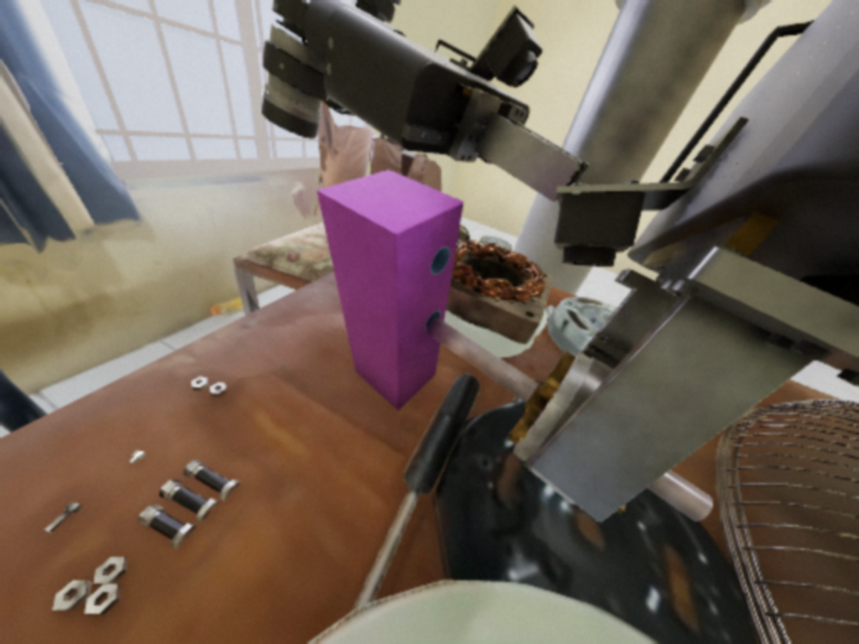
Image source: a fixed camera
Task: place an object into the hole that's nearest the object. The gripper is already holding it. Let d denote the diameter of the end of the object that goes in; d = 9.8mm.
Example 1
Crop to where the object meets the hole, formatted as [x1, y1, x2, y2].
[370, 230, 540, 400]
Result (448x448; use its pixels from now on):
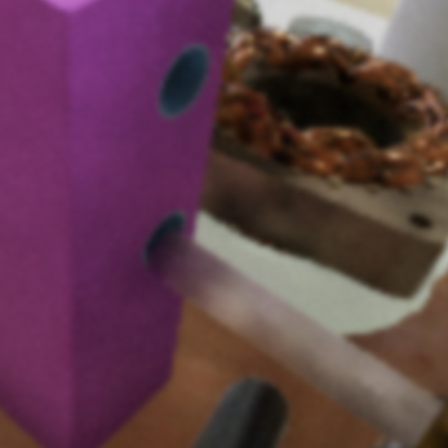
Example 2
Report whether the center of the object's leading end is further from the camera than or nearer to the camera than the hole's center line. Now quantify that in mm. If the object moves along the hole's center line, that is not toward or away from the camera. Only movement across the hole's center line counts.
2.0 mm further
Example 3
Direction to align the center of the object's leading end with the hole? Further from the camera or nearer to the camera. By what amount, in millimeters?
2.0 mm nearer
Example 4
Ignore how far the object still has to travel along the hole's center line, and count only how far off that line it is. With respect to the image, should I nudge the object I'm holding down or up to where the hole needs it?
up
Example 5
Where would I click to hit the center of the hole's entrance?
[164, 239]
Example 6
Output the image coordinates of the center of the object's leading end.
[163, 251]
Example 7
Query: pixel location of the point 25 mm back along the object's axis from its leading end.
[268, 321]
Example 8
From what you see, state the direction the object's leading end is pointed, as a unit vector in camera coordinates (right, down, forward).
[-0.76, -0.51, 0.41]
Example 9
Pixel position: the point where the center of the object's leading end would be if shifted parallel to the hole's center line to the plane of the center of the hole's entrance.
[162, 250]
